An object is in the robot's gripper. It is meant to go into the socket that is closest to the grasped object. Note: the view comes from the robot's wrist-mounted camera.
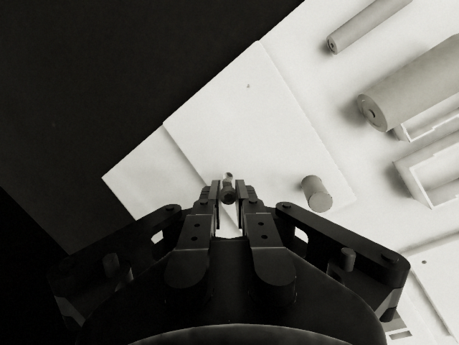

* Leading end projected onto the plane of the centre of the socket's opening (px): [228, 179]
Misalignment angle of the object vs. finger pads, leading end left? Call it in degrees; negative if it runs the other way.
1.9
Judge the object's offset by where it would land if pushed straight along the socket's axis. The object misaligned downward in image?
Yes
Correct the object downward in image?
No
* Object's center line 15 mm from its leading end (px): [227, 189]
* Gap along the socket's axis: 5.9 mm
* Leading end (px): [227, 181]
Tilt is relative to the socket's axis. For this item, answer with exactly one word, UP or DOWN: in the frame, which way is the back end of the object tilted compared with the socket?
DOWN
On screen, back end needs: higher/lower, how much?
Higher, 5.8°
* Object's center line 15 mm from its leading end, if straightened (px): [223, 188]
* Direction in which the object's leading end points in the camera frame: [-0.05, -0.39, 0.92]
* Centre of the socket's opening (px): [227, 177]
